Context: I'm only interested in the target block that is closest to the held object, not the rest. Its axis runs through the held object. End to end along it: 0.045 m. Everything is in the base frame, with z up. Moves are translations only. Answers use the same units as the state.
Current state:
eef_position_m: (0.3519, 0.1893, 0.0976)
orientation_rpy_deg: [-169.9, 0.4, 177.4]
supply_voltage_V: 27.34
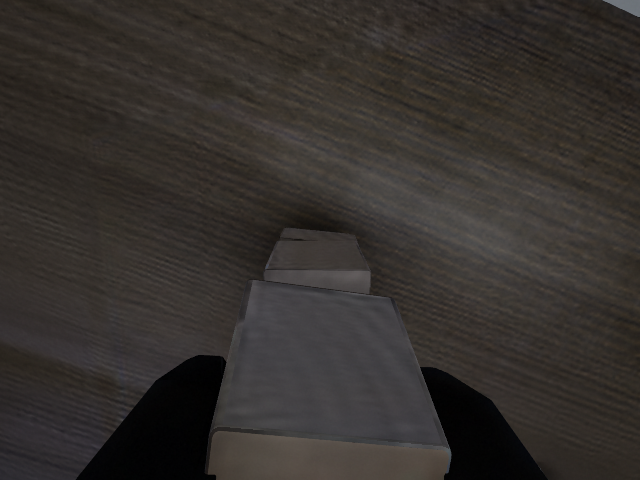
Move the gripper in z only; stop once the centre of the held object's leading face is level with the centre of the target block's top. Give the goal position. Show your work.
Now at (0.3519, 0.1893, 0.0976)
Move by (0.0000, 0.0000, -0.0239)
x: 0.3519 + 0.0000 = 0.3519
y: 0.1893 + 0.0000 = 0.1893
z: 0.0976 - 0.0239 = 0.0737
=> (0.3519, 0.1893, 0.0737)

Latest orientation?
[-169.9, 0.4, 177.4]

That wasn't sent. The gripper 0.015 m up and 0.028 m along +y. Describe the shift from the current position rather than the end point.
(0.0000, 0.0280, 0.0150)
